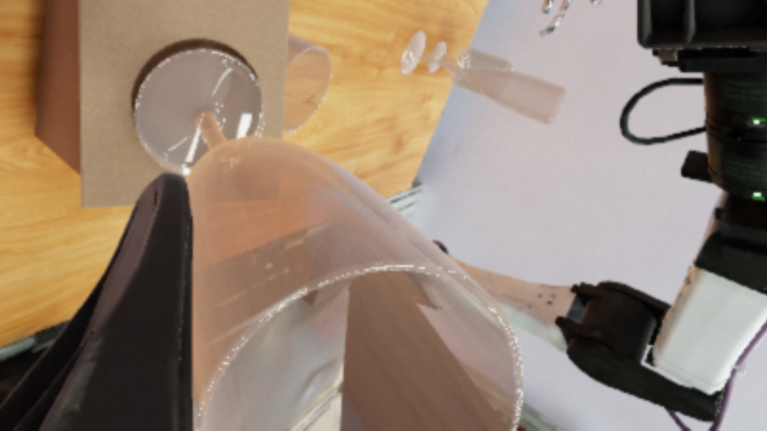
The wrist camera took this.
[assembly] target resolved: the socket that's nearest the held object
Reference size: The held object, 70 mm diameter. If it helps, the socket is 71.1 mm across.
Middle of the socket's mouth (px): (198, 104)
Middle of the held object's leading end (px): (201, 113)
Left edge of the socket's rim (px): (130, 107)
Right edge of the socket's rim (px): (262, 101)

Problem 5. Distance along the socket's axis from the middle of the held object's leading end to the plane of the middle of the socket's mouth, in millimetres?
Hard to tell from nearly end-on: probably 0 to 17 mm. A look from the side would settle it.
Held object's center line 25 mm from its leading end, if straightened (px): (207, 125)
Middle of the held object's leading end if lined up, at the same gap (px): (199, 105)
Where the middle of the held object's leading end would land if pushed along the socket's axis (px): (200, 111)

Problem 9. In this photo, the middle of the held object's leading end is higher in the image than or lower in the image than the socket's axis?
Lower

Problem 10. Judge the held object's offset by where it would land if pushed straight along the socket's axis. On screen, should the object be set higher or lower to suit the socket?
higher

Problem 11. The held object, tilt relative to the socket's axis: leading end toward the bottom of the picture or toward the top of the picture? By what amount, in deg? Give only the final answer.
1 deg down
